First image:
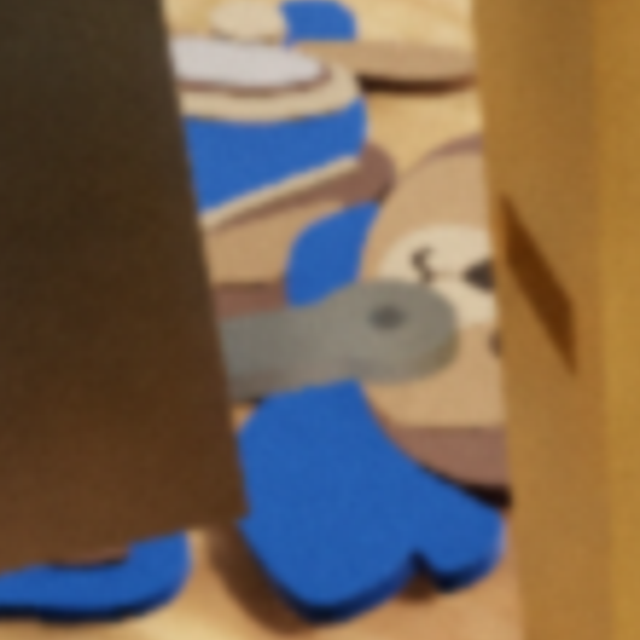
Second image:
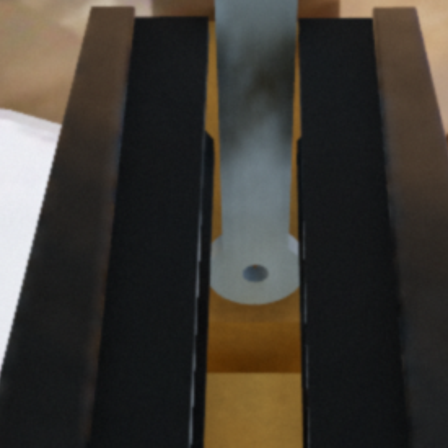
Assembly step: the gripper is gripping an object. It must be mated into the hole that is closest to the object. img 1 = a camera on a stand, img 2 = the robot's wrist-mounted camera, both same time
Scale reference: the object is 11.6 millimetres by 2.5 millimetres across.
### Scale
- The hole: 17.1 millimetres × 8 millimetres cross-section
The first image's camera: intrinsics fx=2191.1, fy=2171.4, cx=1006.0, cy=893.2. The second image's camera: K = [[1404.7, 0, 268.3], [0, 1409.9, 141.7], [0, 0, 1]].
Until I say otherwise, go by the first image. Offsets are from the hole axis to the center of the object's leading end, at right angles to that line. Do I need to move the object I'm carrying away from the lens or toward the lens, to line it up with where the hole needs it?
I need to move it toward the lens.
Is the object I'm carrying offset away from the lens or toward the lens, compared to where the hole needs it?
It's offset away from the lens.
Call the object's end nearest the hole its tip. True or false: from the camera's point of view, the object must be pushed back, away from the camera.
False
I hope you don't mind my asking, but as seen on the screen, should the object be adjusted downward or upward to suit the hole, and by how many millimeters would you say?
Upward, 1.4 mm
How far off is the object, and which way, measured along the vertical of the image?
1.4 mm toward the bottom
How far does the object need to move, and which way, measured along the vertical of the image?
1.4 mm toward the top
